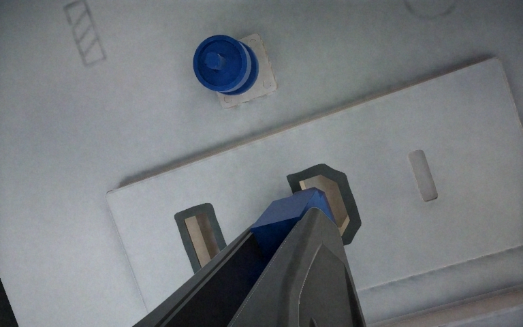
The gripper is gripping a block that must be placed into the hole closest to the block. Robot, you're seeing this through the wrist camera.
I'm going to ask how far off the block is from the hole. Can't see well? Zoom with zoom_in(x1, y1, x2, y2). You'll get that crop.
zoom_in(260, 150, 400, 290)
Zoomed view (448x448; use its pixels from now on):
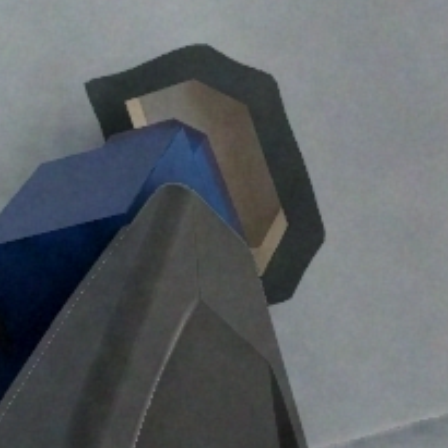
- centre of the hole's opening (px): (213, 185)
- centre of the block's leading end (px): (188, 213)
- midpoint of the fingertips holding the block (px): (102, 240)
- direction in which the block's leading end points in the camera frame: [0.33, -0.31, 0.89]

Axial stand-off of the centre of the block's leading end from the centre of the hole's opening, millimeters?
Unclear from nearly end-on: probably 0 to 13 mm. A side view would settle it.
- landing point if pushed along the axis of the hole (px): (191, 195)

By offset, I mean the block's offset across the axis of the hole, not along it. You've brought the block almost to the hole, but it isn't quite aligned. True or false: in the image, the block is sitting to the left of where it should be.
True

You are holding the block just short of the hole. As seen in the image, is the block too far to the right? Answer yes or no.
No

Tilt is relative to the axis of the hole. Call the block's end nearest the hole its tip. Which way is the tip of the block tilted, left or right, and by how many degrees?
Right, 11 degrees

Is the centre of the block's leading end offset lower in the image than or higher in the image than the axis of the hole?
lower

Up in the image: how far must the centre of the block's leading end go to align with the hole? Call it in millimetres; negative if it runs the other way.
1.0

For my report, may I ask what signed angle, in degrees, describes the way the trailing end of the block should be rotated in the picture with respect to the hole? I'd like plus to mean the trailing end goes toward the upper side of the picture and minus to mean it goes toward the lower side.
+12°

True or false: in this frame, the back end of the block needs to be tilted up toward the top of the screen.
True
